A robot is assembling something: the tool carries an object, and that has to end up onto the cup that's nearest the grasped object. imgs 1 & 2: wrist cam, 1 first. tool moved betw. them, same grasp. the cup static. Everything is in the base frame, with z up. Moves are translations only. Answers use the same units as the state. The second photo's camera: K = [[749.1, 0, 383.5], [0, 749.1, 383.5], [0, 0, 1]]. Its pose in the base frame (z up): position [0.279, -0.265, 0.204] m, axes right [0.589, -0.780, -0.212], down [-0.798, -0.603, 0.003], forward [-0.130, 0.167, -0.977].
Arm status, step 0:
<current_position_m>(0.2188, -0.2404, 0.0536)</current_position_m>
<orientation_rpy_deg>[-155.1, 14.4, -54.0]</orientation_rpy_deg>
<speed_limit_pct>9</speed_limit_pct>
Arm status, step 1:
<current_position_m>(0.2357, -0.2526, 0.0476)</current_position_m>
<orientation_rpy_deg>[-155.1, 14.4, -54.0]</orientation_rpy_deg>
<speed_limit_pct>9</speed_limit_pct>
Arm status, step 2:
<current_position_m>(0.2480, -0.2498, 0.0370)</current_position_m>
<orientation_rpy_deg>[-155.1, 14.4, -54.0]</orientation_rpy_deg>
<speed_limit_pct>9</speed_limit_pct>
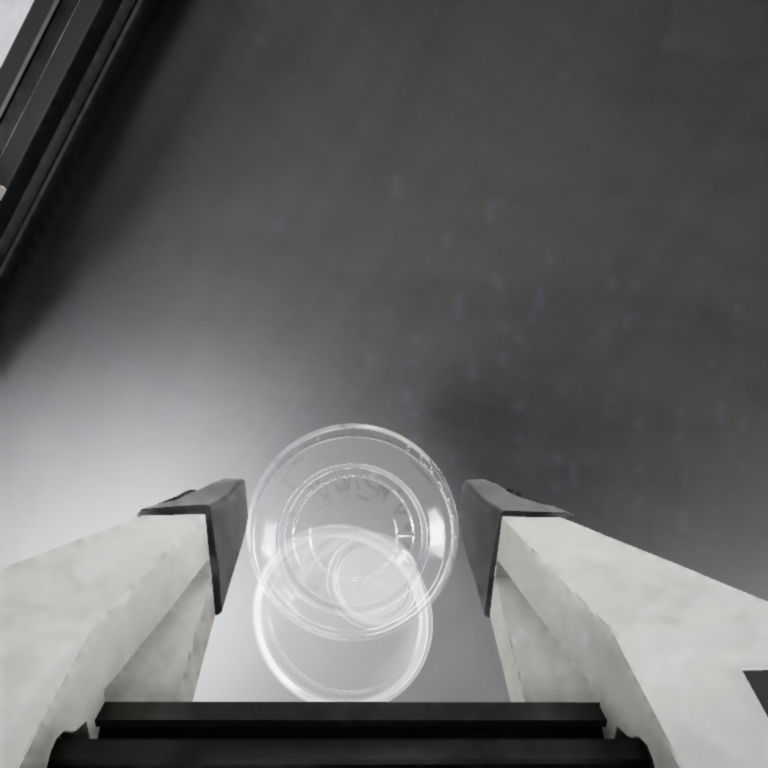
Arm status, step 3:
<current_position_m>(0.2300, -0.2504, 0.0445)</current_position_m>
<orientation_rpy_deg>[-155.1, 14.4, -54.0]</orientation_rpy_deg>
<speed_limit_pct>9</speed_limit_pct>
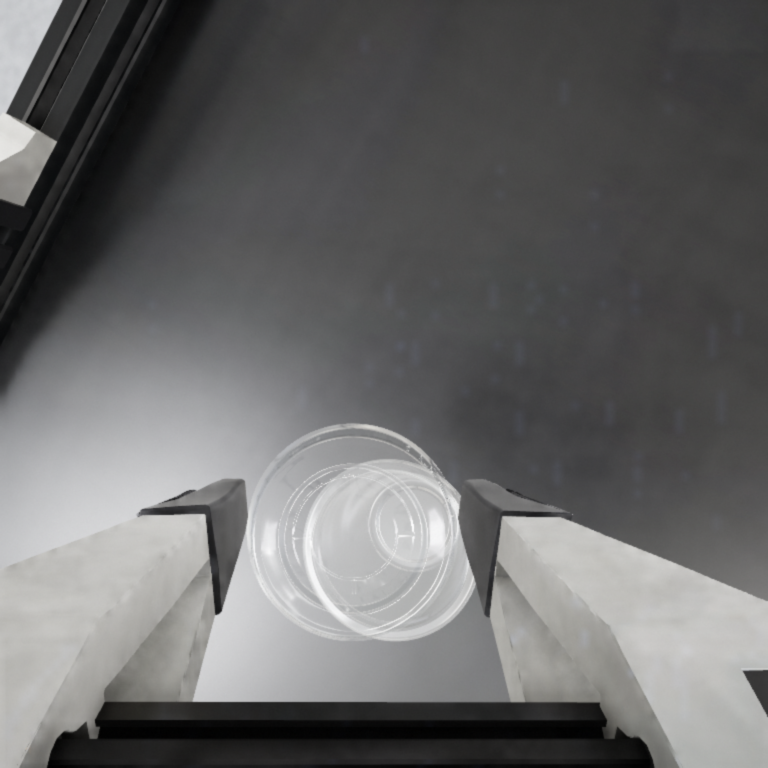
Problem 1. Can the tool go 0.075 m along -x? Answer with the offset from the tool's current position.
(-0.0750, 0.0000, 0.0000)

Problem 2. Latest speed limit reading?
9%

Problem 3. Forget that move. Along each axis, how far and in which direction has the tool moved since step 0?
(0.0112, -0.0100, -0.0091)
